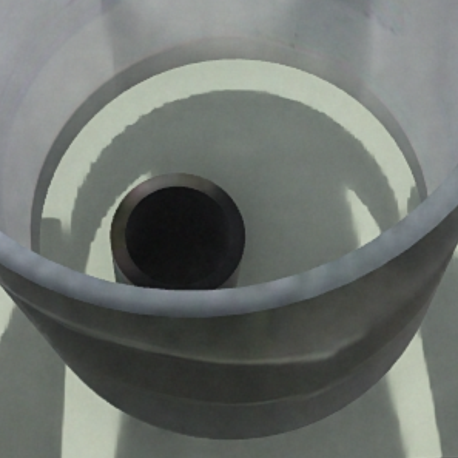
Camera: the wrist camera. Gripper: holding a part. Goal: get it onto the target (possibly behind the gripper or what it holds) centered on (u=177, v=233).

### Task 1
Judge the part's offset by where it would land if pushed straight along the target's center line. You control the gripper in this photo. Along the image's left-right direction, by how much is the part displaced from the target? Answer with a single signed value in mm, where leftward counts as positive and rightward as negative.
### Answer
-6.9 mm

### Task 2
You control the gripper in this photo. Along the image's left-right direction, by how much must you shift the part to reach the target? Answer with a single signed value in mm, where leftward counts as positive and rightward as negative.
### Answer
+6.9 mm

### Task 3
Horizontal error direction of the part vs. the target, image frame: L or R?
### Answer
R

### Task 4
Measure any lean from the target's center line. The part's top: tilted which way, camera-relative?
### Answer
Toward the camera.

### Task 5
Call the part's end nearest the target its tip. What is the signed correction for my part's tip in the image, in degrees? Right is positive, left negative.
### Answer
-6°

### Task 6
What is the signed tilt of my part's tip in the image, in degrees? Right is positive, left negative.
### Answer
6°

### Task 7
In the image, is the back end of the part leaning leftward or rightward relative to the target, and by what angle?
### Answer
Leftward, 6°
